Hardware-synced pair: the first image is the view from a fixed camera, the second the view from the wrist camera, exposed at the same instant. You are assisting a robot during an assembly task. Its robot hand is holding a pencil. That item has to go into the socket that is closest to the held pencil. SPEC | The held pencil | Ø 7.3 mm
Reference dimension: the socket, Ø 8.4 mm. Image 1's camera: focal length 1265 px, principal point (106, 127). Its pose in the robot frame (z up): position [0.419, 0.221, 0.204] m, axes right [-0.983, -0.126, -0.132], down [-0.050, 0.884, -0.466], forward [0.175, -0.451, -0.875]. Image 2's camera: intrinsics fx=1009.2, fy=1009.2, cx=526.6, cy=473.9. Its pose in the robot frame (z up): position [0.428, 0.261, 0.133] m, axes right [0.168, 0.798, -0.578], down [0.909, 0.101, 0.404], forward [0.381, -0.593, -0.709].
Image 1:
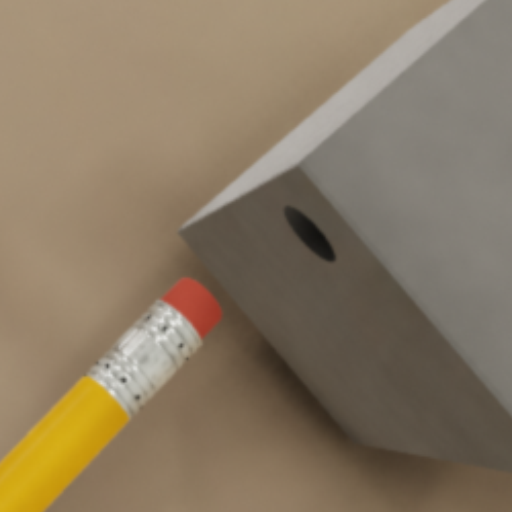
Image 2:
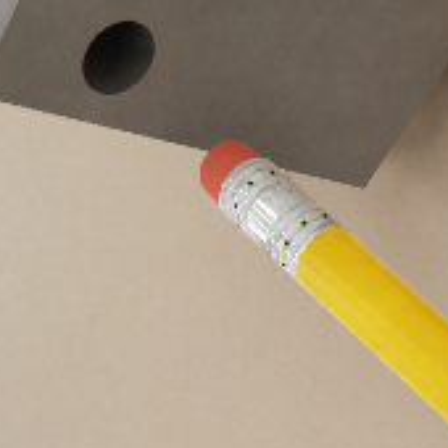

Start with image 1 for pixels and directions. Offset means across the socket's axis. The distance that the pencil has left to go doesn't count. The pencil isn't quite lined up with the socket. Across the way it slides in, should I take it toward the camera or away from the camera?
toward
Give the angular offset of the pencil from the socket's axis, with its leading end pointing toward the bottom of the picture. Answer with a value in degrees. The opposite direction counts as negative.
-4.5
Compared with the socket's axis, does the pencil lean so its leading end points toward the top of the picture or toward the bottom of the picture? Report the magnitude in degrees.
Up, 4.5 degrees
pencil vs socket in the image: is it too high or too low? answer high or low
high
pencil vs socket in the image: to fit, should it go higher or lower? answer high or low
low
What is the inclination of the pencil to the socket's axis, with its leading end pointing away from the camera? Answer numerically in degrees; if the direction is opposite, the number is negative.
5.8
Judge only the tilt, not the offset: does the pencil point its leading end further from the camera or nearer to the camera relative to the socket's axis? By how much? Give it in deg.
Further, 5.8 degrees
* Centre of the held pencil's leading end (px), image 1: (204, 295)
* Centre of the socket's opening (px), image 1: (309, 234)
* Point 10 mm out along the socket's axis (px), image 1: (246, 289)
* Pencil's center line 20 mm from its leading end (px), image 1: (86, 418)
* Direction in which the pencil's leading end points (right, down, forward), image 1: [0.69, -0.65, 0.32]
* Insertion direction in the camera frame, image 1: [0.75, -0.62, 0.22]
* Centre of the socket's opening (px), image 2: (119, 58)
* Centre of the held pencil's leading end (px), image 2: (222, 165)
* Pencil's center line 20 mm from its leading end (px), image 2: (345, 277)
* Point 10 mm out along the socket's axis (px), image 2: (182, 119)
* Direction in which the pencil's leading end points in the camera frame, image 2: [-0.70, -0.65, 0.30]
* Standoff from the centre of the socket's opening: 13.3 mm
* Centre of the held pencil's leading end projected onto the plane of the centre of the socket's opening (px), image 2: (142, 87)
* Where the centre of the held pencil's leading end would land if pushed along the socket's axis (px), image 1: (285, 223)
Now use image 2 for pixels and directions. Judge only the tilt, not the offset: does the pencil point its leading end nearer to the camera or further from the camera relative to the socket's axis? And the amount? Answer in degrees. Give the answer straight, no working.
Further, 7.1 degrees
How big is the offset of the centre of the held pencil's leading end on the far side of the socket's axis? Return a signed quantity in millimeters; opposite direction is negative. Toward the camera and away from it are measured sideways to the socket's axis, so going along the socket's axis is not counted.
5.2
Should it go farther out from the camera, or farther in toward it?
Farther in toward the camera, 5.2 mm.
